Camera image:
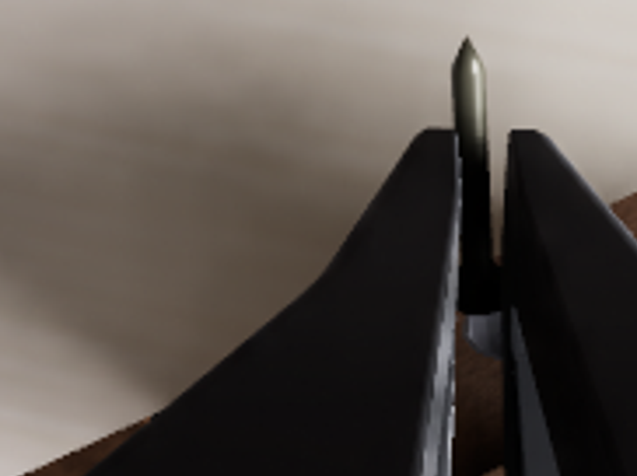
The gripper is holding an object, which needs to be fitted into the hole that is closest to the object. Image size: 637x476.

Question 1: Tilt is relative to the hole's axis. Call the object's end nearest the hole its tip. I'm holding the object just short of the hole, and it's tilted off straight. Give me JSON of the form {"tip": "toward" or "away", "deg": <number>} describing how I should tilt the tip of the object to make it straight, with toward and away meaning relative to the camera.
{"tip": "toward", "deg": 2}
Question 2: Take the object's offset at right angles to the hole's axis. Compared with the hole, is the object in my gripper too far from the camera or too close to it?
It's too close to the camera.
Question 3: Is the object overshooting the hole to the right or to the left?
left
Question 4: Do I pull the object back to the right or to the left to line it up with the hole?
right
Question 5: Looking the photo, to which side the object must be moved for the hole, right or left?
Right
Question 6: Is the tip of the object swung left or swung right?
It's swung left.
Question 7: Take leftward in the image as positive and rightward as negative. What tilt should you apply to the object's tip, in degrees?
-7°
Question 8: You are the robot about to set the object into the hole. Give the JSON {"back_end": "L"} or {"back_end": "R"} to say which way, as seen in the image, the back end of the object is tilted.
{"back_end": "R"}
